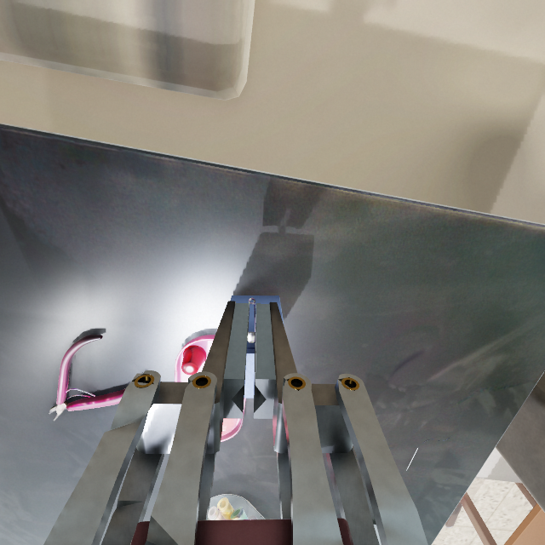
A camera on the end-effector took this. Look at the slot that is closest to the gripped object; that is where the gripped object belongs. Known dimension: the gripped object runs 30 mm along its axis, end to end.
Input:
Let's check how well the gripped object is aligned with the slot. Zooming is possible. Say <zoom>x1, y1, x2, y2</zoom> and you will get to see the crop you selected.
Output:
<zoom>200, 270, 300, 370</zoom>
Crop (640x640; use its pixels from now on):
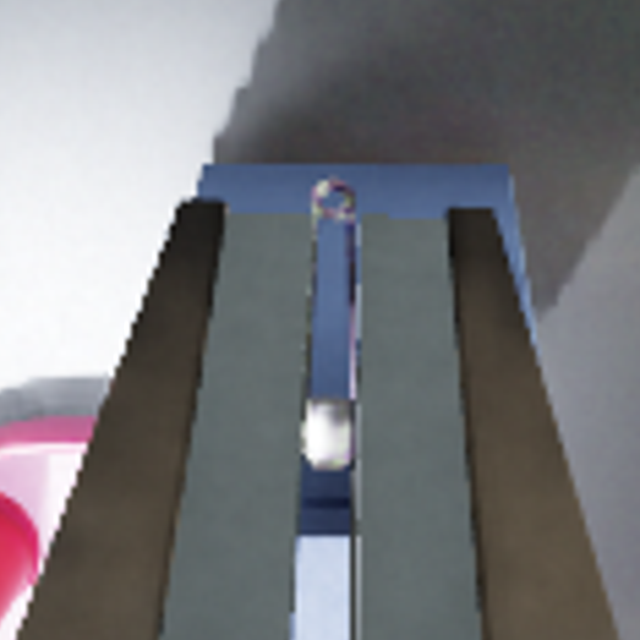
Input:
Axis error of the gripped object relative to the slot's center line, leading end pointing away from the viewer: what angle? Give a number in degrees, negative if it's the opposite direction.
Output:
-1.9
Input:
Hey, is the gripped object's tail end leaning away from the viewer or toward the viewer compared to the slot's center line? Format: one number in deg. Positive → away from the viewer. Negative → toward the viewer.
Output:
+1.9
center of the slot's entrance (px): (331, 502)
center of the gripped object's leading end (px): (328, 469)
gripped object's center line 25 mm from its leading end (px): (332, 226)
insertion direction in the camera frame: [-0.03, 0.93, 0.38]
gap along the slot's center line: 2.5 mm
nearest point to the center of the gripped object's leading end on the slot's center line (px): (331, 479)
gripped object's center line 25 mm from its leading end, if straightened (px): (330, 231)
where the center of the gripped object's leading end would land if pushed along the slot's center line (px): (328, 492)
